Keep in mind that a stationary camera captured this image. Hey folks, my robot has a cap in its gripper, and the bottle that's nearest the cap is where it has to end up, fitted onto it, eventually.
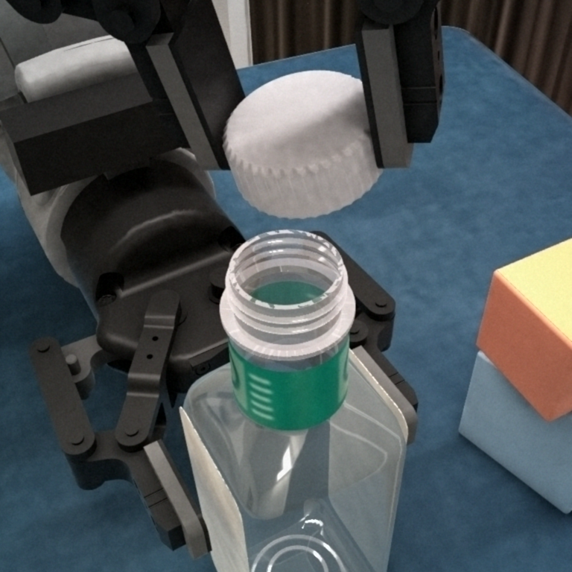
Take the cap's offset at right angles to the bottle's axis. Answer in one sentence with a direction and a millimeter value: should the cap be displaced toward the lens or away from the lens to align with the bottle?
It should be displaced 4.5 mm toward the lens.
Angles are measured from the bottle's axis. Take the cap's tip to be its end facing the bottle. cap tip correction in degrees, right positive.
-12
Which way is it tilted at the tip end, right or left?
right
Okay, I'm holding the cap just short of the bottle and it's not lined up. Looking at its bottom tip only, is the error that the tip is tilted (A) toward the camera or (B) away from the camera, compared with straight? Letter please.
B
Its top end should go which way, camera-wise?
Away from the camera.
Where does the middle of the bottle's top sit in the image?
(286, 267)
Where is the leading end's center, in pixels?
(311, 163)
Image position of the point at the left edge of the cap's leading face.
(236, 176)
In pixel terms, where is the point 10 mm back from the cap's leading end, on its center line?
(301, 130)
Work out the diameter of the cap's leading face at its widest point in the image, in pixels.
155 px
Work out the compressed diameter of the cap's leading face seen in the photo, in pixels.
103 px
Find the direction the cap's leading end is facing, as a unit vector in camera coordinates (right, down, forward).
[0.23, 0.61, 0.76]
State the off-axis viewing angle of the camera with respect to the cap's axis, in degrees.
49 degrees
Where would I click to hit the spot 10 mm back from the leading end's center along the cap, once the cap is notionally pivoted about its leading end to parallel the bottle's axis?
(311, 127)
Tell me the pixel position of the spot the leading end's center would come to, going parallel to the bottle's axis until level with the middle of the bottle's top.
(311, 255)
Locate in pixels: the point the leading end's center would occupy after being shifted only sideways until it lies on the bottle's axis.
(283, 175)
